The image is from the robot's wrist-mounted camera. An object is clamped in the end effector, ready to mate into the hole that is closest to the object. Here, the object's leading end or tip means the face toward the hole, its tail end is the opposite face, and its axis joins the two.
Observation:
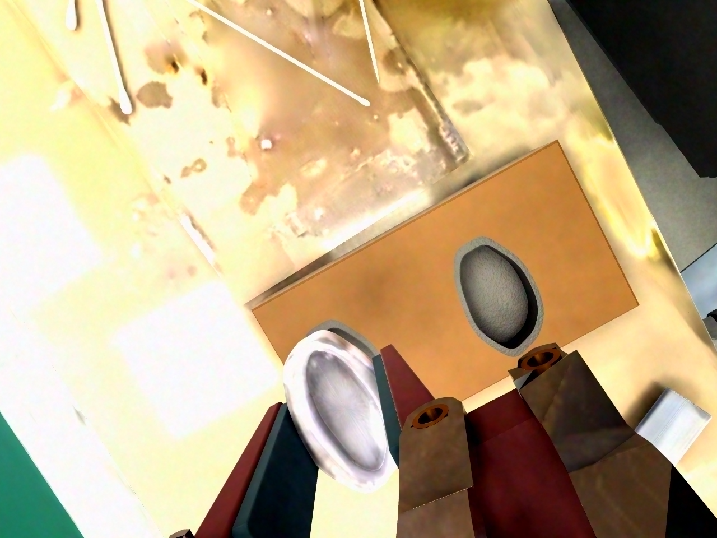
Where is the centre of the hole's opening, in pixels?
(350, 378)
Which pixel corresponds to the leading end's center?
(346, 399)
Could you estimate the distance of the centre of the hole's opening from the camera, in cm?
20.9 cm
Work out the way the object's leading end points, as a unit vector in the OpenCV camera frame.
[-0.02, -0.06, 1.00]
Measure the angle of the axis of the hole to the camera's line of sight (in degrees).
19°
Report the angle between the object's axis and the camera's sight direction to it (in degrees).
20°
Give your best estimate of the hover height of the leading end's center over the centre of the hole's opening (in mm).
59 mm
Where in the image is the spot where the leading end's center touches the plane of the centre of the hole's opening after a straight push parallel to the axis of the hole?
(347, 348)
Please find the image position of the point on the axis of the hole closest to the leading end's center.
(350, 440)
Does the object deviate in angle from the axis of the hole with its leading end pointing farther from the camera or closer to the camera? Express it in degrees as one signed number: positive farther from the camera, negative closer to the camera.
2
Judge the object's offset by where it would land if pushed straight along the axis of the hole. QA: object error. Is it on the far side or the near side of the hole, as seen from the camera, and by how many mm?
Near side, 14 mm
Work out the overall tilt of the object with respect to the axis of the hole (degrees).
2°
